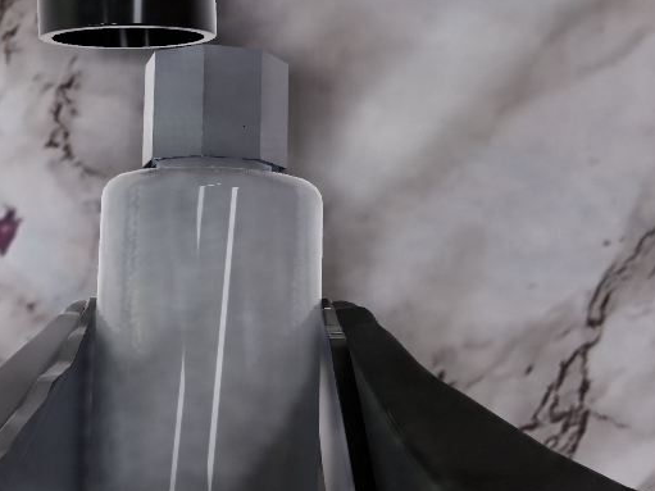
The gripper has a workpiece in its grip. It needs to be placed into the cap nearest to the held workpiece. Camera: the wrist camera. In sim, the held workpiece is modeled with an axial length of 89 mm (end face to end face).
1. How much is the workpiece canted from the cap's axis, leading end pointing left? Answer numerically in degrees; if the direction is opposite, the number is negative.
-4

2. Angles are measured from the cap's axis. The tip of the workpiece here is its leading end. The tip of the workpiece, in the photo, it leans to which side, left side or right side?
right

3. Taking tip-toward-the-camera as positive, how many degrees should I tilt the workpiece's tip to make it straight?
10 degrees

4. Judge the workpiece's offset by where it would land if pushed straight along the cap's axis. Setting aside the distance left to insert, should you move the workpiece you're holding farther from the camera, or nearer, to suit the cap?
Farther

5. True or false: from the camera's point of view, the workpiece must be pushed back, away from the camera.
True

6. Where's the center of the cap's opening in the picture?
[129, 38]

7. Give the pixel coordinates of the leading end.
[216, 64]

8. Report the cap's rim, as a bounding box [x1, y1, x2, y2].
[51, 27, 204, 47]

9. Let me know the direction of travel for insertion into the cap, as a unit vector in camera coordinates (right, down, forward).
[-0.03, -1.00, -0.05]

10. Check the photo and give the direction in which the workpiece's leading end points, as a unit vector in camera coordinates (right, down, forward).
[0.02, -0.99, 0.13]

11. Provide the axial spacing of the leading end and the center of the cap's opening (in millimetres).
5 mm

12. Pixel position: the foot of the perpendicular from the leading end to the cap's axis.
[130, 67]
